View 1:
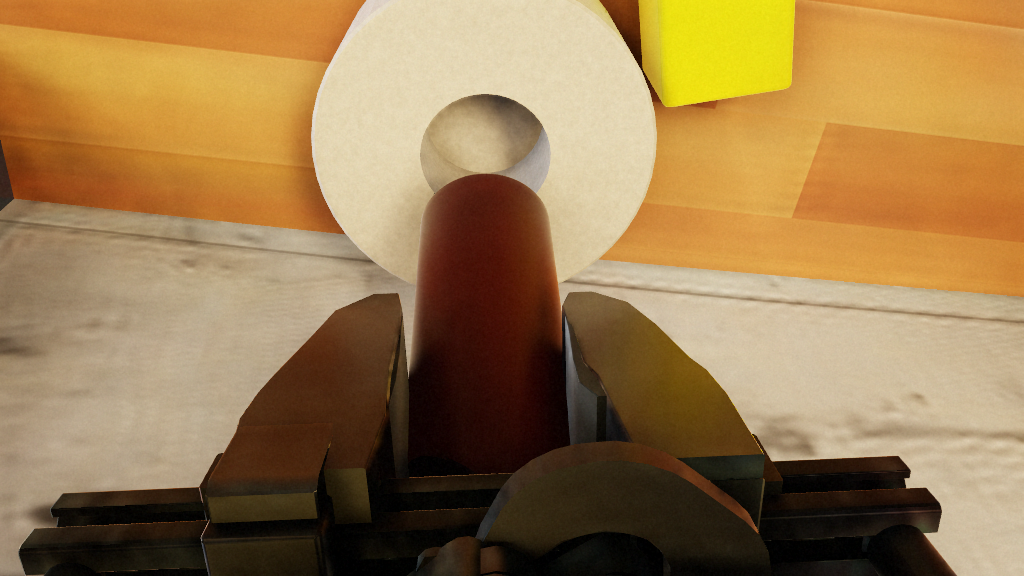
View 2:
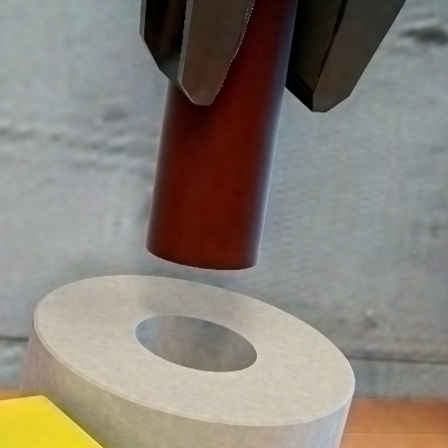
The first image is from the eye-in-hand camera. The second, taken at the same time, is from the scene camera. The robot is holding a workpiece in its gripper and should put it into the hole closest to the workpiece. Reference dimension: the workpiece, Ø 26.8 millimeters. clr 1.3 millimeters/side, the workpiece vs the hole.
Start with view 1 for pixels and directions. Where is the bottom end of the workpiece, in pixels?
(485, 226)
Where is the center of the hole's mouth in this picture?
(485, 157)
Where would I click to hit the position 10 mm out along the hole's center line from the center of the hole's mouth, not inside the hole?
(486, 176)
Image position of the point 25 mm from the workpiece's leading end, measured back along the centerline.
(487, 307)
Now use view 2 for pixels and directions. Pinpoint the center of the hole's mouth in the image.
(196, 343)
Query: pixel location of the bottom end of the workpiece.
(201, 255)
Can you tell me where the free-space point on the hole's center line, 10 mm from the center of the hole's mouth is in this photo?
(205, 304)
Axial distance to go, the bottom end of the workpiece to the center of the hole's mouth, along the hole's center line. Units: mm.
19.6 mm
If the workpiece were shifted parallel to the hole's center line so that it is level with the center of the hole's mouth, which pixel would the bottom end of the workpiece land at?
(183, 329)
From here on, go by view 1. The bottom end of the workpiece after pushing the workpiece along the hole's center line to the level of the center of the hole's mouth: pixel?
(484, 186)
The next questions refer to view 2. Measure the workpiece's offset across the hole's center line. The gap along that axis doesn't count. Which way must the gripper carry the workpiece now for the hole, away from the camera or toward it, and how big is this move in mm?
Toward the camera, 6.1 mm.
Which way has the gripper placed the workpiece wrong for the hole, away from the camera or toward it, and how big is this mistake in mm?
Away from the camera, 6.1 mm.
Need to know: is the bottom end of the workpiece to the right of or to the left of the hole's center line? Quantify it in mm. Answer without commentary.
Left, 3.6 mm
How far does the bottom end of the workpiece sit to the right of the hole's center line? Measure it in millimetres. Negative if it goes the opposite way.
-3.6
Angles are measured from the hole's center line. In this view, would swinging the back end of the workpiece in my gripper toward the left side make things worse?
Yes
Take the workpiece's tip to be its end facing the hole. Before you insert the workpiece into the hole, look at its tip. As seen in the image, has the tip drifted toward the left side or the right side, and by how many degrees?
The right side, 5 degrees
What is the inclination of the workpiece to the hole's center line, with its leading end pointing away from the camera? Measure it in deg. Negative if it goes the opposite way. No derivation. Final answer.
-7
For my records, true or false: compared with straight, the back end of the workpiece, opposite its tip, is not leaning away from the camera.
False
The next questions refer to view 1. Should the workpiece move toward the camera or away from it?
toward
